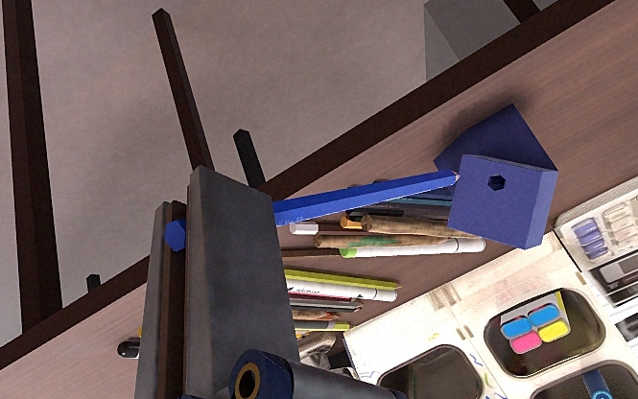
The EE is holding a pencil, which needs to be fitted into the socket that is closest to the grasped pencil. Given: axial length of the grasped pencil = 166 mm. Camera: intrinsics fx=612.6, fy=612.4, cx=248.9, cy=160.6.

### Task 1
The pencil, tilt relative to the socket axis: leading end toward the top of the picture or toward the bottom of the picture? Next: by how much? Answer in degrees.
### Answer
Up, 4°
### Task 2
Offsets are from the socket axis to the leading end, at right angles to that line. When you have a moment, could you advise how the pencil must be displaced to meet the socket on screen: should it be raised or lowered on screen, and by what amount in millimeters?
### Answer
Lowered, 3.7 mm
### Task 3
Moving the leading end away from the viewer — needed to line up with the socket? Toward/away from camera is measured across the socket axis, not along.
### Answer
No
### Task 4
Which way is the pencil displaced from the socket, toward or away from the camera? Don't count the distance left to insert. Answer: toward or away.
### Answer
away
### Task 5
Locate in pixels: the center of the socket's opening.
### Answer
(496, 182)
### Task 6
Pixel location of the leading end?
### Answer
(459, 175)
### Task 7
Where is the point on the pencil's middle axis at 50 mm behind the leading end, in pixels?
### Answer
(406, 186)
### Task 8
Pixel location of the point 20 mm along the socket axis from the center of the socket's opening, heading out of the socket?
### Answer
(480, 183)
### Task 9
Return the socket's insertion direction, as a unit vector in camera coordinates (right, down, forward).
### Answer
[0.65, 0.01, 0.76]
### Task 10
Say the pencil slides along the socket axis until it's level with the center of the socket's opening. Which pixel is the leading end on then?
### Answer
(485, 174)
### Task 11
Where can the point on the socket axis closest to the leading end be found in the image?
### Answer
(471, 183)
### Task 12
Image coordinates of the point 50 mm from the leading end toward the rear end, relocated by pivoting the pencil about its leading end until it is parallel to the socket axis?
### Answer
(407, 176)
